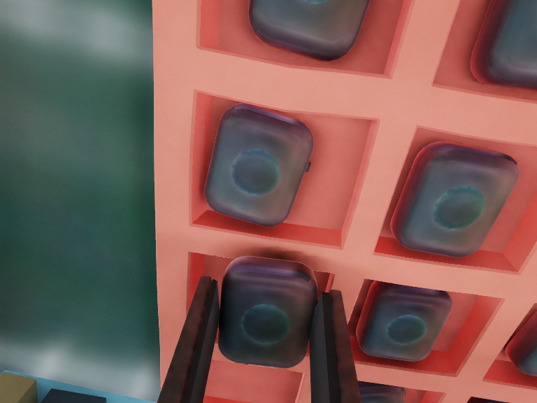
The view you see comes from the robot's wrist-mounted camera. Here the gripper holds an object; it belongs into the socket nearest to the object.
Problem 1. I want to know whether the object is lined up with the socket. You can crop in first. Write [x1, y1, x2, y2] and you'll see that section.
[140, 103, 440, 403]
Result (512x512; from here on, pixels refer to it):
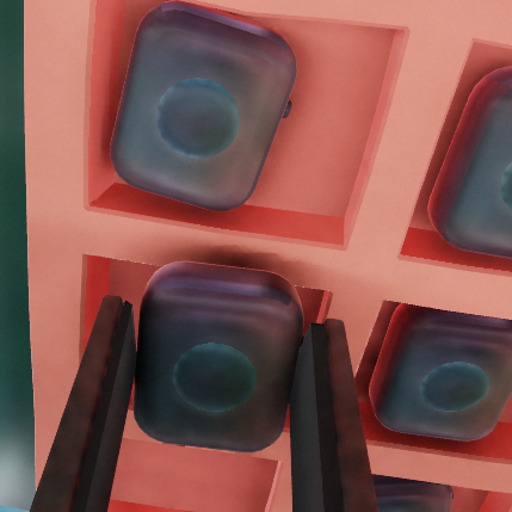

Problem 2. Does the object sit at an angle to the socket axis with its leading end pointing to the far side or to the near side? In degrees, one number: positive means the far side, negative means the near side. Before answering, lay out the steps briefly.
Leading end at (216, 345)
10 mm back along its center line: (214, 371)
If it were straight, that would be at (214, 375)
The difference has a component of 3.1 px to the near side
At about 3.1 px/mm, that's 3.1 / 3.1 = 1.0 mm
Its back end leans asin(1.0 / 10) = 6° that way, so its leading end points to the far side
So: +6

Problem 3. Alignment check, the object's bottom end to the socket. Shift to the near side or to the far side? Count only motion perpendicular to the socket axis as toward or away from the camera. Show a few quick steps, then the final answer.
Leading end at (216, 345), socket at (197, 350)
Gap along the axis ≈ 10.9 mm
Pushed straight in, it lands at (218, 317)
Its miss has a component of 35.4 px to the near side
Scale that way ≈ 2.72 px/mm
Offset = 35.4 / 2.72 = 13.0 mm
So: Far side

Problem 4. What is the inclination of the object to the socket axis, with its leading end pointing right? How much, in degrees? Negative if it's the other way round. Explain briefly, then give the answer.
Leading end at (216, 345)
10 mm back along its center line: (214, 371)
If it were straight, that would be at (214, 375)
The difference has a component of 0.2 px right
At about 4.12 px/mm, that's 0.2 / 4.12 = 0.0 mm
Its back end leans asin(0.0 / 10) = 0° that way
So: 0

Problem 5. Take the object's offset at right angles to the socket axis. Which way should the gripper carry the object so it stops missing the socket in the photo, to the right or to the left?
It should carry it to the left.

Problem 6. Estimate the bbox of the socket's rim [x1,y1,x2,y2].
[80, 254, 334, 432]

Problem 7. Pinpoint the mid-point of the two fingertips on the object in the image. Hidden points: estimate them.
(218, 341)

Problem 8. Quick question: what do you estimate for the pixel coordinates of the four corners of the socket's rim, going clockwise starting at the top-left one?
(86, 254), (334, 292), (292, 432), (80, 400)

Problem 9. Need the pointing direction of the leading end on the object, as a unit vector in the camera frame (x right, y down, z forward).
[0.04, -0.29, 0.95]

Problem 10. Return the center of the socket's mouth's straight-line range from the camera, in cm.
15.1 cm
